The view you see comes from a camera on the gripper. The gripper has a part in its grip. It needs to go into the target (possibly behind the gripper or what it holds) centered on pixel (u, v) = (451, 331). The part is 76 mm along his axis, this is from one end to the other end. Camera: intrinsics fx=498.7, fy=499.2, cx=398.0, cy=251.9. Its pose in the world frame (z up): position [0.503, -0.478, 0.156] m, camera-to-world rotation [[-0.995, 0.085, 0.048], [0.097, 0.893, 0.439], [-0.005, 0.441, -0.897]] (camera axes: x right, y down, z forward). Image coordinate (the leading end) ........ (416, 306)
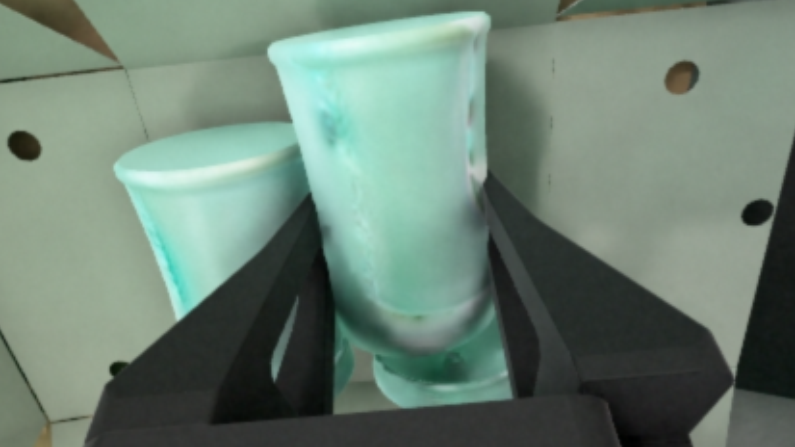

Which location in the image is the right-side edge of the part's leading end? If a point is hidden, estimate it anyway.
(495, 297)
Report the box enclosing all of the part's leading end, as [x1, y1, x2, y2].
[338, 266, 496, 357]
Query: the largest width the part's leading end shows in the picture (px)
160 px
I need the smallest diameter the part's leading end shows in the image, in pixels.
89 px
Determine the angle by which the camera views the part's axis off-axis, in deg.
57°
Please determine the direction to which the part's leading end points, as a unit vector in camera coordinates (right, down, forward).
[0.13, 0.88, 0.46]
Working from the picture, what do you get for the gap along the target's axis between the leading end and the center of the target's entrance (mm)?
12.9 mm
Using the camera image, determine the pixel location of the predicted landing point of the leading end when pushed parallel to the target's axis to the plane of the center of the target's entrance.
(420, 341)
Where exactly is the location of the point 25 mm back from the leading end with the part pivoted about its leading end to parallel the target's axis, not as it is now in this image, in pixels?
(407, 229)
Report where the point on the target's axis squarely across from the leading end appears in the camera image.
(448, 296)
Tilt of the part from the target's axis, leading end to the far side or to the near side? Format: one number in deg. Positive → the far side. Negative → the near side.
+1
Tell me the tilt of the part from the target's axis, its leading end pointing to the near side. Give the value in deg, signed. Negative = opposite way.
-1
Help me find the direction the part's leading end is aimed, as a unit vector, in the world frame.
[-0.04, 1.00, -0.02]
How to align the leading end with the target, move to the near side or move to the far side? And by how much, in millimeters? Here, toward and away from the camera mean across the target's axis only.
Far side, 3.7 mm
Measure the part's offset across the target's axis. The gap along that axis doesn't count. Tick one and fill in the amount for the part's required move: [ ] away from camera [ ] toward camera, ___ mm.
Away from camera, 3.7 mm
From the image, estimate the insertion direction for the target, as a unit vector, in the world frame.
[-0.02, 1.00, 0.00]
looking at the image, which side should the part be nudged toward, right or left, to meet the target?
right
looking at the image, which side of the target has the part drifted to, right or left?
left
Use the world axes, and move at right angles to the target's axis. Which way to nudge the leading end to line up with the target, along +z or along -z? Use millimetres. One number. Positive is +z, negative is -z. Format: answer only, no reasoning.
-3.7
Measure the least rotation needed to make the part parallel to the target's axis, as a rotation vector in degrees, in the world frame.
[1, 0, -1]
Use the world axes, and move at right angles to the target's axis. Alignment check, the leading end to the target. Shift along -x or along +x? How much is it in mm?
-x, 9.9 mm
